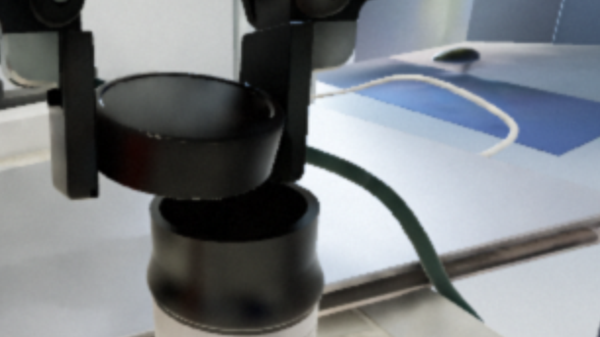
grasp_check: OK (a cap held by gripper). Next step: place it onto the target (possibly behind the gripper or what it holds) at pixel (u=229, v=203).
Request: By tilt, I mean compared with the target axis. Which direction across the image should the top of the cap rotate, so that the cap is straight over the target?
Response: Left
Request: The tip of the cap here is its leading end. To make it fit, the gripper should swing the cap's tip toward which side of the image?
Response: Right
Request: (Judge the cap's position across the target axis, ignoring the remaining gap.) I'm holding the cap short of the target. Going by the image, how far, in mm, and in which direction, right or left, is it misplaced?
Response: 12.8 mm, left
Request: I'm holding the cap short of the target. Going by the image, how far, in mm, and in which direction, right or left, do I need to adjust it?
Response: 12.8 mm, right
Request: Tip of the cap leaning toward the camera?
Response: No
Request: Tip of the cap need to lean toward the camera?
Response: Yes
